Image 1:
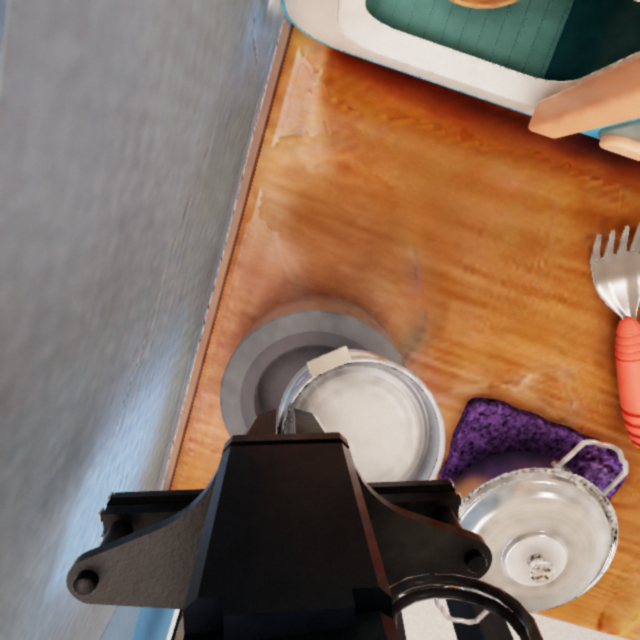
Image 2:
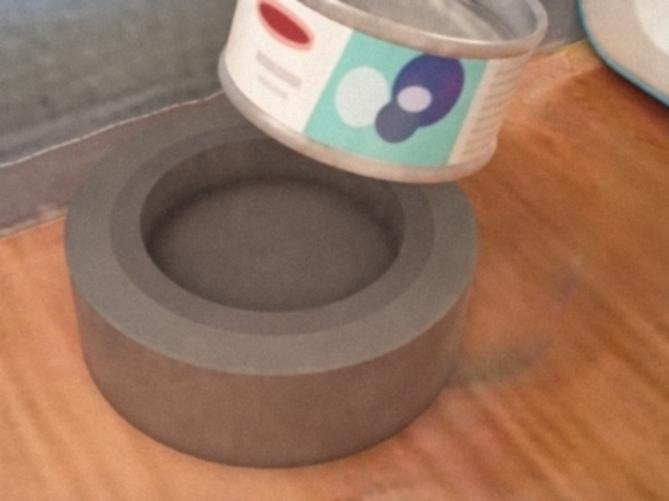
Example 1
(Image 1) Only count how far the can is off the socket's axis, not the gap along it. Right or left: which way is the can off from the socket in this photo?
It's off to the right.
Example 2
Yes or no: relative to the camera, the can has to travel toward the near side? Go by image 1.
No
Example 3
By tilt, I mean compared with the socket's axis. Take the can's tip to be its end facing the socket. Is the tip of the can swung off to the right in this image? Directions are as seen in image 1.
No.
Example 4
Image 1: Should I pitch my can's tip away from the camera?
No.
